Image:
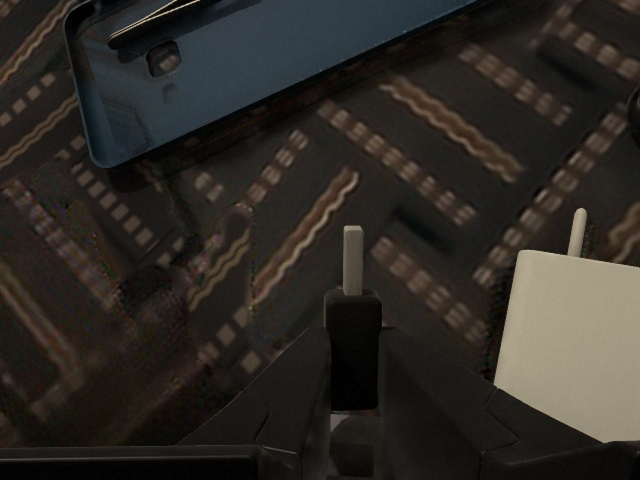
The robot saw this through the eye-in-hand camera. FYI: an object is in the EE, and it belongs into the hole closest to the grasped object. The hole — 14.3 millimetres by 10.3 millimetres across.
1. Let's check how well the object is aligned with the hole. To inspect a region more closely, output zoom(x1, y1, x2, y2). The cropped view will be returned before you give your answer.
zoom(150, 170, 460, 480)
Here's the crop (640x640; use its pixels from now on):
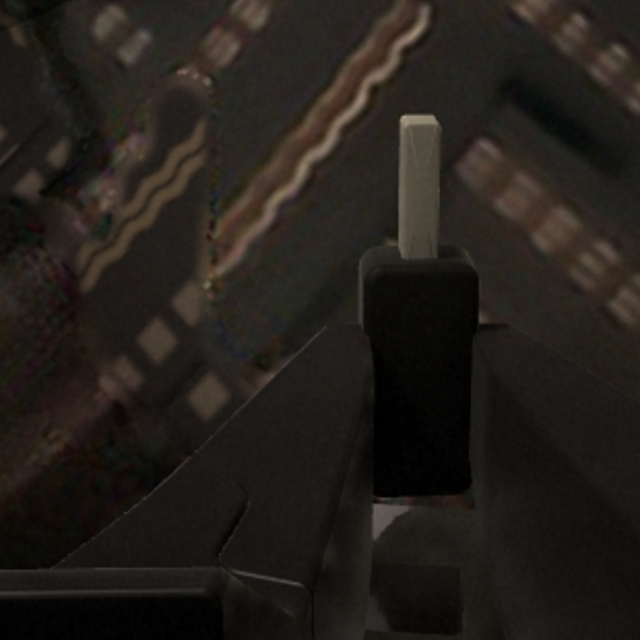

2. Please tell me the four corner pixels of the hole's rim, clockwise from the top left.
(317, 558), (464, 567), (466, 636), (303, 626)

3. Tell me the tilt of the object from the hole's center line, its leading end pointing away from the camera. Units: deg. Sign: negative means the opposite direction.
+1

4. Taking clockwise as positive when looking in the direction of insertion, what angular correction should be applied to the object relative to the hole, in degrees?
8°

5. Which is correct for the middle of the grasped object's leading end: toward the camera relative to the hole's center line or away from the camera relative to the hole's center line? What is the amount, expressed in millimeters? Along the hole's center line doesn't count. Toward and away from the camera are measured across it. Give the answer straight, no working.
10 mm away

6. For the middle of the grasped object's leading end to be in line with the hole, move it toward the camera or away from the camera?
toward

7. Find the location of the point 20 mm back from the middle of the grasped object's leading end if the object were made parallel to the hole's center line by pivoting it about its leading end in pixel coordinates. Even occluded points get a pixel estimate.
(419, 292)

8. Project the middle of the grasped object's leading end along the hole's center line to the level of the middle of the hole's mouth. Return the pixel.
(413, 537)

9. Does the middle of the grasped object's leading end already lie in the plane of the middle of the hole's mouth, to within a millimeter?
no

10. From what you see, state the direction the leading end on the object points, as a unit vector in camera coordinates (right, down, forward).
[0.00, 0.97, 0.23]

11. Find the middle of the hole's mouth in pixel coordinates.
(387, 595)

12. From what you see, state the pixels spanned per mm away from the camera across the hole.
6.6

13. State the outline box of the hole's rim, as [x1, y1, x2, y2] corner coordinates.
[303, 558, 466, 636]

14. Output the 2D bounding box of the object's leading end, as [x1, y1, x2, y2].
[358, 462, 474, 502]
